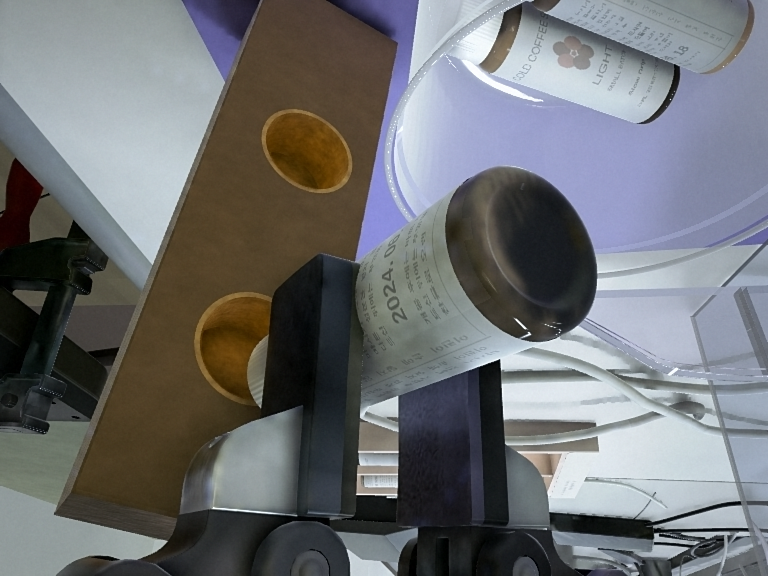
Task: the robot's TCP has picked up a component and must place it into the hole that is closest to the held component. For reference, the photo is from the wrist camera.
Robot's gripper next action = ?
Swing the component's rear end 4.1° toward the top of the picture, pivoting on its leading end. Move the component 7.6 mm left and 7.1 mm toward the top of the picture. Then push it straight in.
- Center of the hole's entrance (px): [254, 347]
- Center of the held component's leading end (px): [290, 376]
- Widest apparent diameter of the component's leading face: 95 px
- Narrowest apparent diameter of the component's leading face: 85 px
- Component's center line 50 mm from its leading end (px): [416, 309]
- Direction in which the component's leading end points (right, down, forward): [-0.52, 0.33, 0.79]

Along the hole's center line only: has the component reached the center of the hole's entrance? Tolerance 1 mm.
No
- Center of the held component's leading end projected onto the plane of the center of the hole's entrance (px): [283, 382]
